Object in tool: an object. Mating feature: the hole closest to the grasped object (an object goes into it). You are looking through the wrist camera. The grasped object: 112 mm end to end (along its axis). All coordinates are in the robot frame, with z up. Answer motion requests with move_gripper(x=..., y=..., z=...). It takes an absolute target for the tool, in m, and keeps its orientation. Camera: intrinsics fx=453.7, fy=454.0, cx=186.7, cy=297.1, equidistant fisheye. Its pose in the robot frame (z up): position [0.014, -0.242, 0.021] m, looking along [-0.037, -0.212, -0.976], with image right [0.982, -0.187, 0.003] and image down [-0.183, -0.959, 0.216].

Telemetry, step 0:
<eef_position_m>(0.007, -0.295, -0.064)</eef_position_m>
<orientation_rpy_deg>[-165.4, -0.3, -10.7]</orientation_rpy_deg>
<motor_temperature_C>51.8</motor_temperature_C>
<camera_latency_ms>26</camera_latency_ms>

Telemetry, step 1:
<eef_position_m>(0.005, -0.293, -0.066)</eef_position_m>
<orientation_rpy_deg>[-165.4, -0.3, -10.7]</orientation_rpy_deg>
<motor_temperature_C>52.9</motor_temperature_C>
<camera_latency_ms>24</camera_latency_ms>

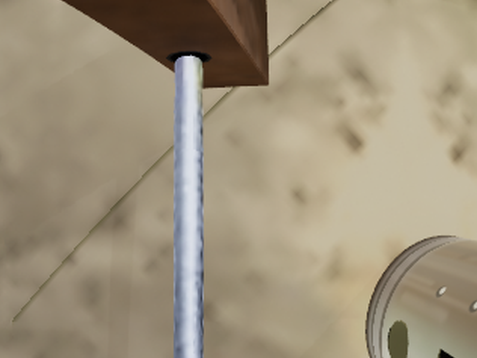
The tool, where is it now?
(0.005, -0.293, -0.066)
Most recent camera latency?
24 ms
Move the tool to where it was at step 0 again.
move_gripper(x=0.007, y=-0.295, z=-0.064)
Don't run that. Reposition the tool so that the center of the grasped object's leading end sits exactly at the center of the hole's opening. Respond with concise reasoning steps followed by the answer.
Now at (0.005, -0.293, -0.066)
Move by (0.001, 0.003, -0.008)
x: 0.005 + 0.001 = 0.006
y: -0.293 + 0.003 = -0.290
z: -0.066 - 0.008 = -0.074
Answer: move_gripper(x=0.006, y=-0.290, z=-0.074)
